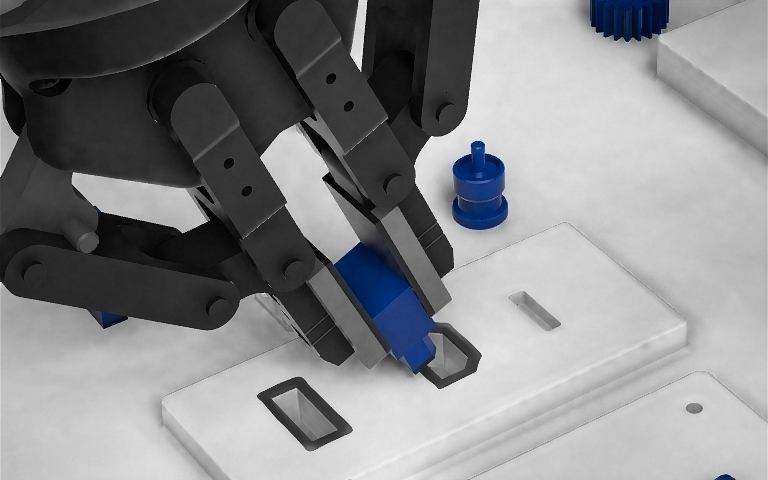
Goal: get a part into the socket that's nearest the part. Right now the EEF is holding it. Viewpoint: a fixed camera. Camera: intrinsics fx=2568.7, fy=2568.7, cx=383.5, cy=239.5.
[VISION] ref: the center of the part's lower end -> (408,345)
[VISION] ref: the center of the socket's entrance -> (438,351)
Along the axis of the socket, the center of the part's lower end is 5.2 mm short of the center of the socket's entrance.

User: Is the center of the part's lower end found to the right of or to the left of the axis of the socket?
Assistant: left

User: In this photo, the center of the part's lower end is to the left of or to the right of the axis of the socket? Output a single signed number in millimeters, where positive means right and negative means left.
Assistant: -6.7

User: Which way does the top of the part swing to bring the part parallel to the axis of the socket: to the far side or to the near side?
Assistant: far side

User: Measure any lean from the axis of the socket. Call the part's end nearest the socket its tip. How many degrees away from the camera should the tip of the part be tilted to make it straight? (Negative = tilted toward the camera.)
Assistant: -12°

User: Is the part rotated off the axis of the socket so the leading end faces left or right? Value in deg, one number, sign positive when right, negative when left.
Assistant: +20

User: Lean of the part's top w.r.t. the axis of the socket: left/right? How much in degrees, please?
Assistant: left, 20°

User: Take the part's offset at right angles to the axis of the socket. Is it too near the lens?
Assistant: Yes

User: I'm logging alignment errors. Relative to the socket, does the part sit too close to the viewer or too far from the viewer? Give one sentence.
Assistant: It sits too close to the viewer.

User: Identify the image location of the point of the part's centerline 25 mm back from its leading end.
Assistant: (367,283)

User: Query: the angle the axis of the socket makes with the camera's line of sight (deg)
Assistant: 51°

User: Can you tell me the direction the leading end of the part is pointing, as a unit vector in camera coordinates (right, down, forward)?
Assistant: [0.38, 0.59, 0.71]

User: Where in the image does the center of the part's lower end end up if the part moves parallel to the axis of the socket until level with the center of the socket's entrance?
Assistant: (409,362)

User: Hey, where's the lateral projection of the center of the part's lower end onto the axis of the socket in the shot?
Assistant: (437,334)
